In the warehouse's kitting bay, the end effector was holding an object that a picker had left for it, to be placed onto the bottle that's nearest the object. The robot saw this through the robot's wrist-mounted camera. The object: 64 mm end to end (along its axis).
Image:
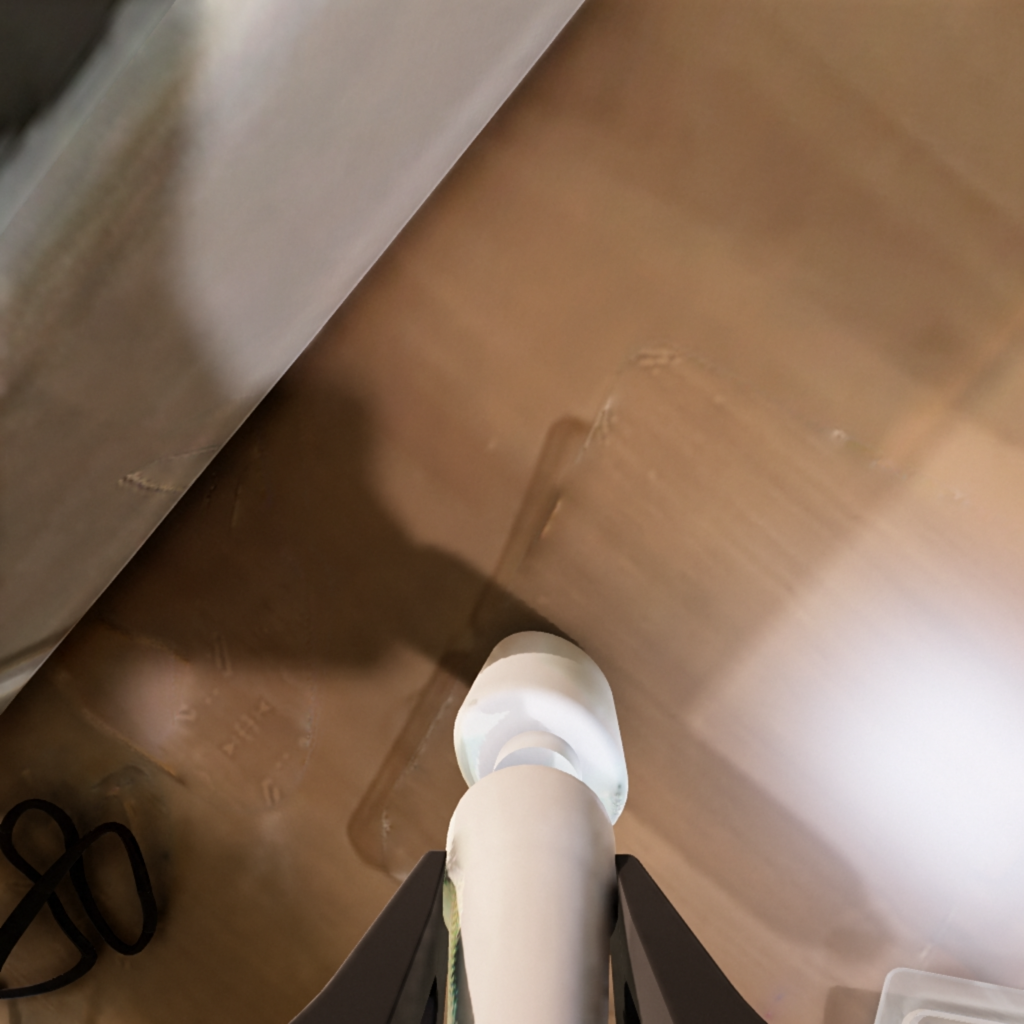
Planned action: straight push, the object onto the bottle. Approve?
No. Swing the object's tail end 4° to the left and 9° toward the viewer, pivoting on its leading end. Shift the object 1 mm away from the viewer. Then push it straight on.

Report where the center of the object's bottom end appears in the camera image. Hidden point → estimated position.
(531, 835)

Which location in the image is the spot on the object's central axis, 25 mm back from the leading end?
(526, 978)

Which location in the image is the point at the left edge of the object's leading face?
(450, 823)

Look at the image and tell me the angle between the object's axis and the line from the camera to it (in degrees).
37°

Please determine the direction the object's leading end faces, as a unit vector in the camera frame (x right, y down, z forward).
[0.05, -0.21, 0.98]

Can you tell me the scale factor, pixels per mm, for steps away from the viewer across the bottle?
5.7

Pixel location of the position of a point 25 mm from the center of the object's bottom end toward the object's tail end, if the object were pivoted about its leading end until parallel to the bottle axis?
(516, 942)

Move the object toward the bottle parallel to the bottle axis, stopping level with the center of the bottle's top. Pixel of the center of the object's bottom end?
(538, 788)

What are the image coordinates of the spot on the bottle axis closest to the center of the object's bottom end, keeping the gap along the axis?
(528, 839)
